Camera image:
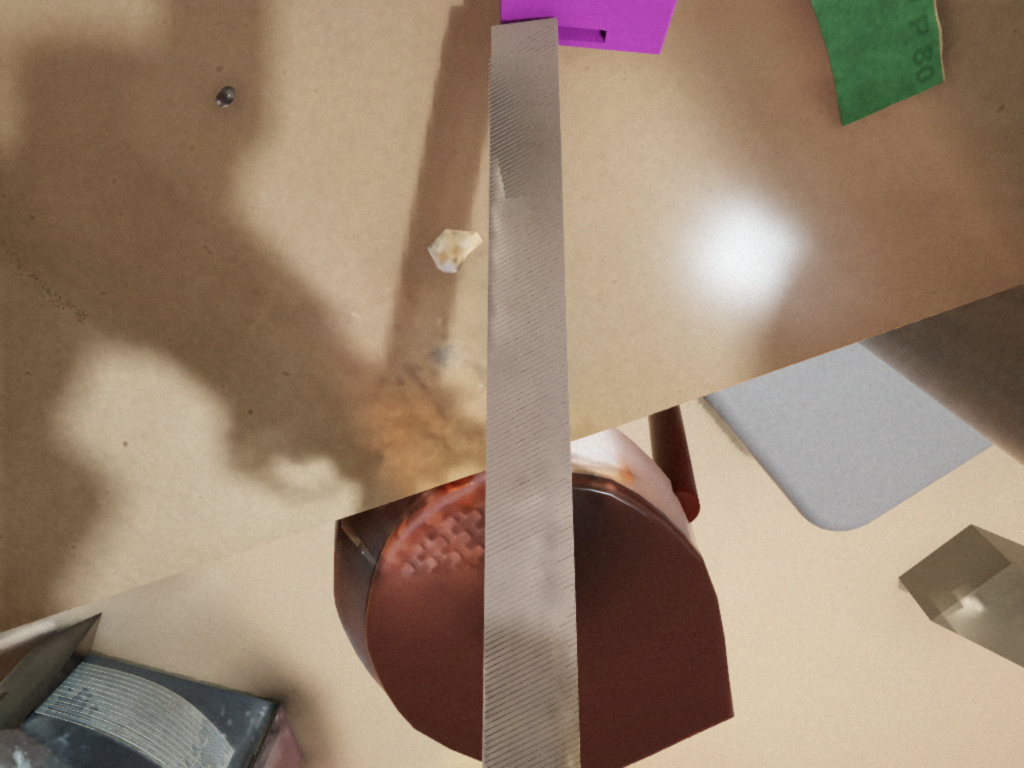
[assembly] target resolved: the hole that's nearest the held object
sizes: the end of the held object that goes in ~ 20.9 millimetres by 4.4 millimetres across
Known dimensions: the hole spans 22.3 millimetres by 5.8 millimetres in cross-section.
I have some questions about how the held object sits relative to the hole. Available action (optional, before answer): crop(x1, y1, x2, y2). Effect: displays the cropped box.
crop(400, 0, 680, 280)
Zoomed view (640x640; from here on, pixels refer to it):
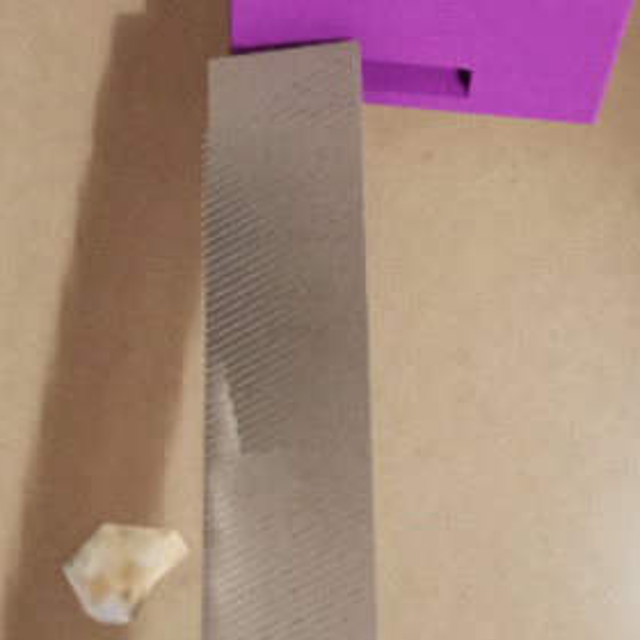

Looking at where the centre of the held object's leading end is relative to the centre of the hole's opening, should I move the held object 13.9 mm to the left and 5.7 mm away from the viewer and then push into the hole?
Not yet. That move goes the wrong way. Tilt the held object's rear end 5° to the left, pivoting on its leading end. Roll it 7° clockwise, as seen from its rear end. Move the held object 13.9 mm to the right and 5.7 mm away from the viewer. Then slide it straight in.

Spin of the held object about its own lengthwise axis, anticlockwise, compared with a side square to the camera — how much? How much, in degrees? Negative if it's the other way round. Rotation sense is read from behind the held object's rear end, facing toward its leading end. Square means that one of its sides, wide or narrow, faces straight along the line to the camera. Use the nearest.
6
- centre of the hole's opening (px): [387, 76]
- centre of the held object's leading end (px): [285, 55]
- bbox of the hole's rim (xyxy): [306, 54, 472, 97]
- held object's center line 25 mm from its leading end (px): [285, 226]
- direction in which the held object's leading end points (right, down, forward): [0.00, -0.98, 0.20]
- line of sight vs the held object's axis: 52°
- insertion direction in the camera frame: [0.10, -0.97, 0.22]
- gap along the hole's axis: 2.8 mm
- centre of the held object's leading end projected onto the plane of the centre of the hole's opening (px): [287, 36]
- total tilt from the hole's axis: 6°
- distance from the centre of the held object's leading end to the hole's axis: 15.0 mm
